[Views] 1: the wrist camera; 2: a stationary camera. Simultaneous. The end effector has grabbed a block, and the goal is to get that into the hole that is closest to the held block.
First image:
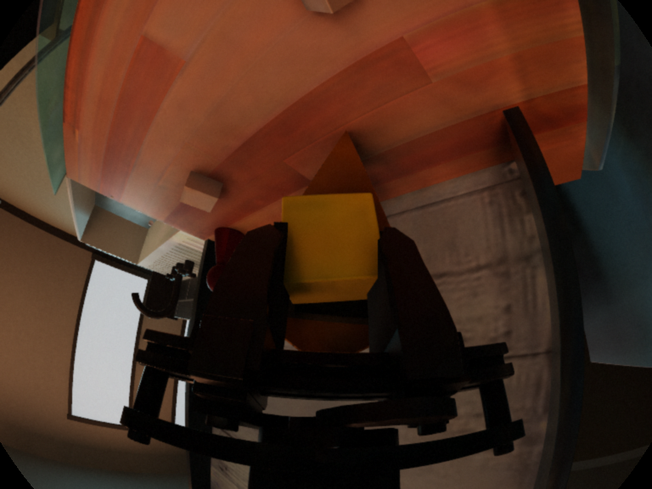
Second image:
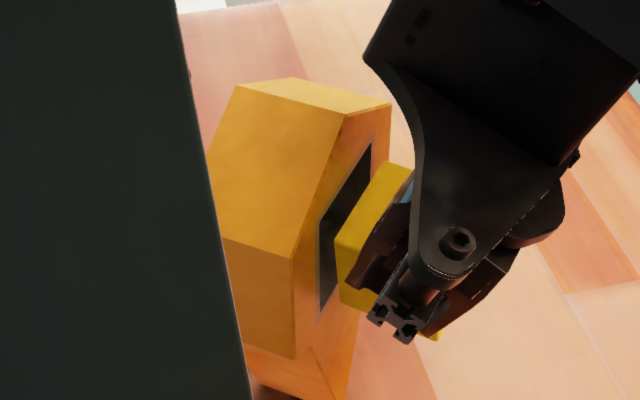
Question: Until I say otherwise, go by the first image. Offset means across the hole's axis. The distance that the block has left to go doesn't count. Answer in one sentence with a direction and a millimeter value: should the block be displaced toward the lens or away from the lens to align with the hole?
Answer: It should be displaced 2.3 mm toward the lens.

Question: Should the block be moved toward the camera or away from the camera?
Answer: toward the camera
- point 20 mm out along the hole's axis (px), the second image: [416, 249]

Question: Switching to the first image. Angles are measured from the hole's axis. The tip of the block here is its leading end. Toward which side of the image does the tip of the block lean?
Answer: Left

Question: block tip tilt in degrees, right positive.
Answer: -4
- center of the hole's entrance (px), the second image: [345, 227]
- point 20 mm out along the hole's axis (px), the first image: [331, 256]

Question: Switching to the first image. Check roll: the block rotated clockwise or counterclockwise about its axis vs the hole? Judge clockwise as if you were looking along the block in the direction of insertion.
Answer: counterclockwise

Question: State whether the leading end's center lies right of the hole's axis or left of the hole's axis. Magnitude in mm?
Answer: 1.5 mm left

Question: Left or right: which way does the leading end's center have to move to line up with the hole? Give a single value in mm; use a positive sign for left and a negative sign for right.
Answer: -1.5
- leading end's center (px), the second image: [360, 231]
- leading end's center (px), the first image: [328, 266]
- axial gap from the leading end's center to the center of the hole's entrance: 3.6 mm
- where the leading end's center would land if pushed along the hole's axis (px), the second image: [348, 227]
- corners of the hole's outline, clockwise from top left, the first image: [297, 234], [376, 239], [372, 318], [285, 310]
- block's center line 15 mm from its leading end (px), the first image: [329, 251]
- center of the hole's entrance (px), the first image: [333, 274]
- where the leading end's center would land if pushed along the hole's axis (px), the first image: [328, 269]
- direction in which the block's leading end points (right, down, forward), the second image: [-0.88, -0.33, 0.34]

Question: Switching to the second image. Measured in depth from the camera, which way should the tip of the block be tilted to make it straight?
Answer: Toward the camera

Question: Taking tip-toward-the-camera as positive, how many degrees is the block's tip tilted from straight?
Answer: -2 degrees

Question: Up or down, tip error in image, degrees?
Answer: Up 4°

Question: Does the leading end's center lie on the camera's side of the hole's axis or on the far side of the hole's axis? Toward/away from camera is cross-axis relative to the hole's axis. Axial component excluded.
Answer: far side
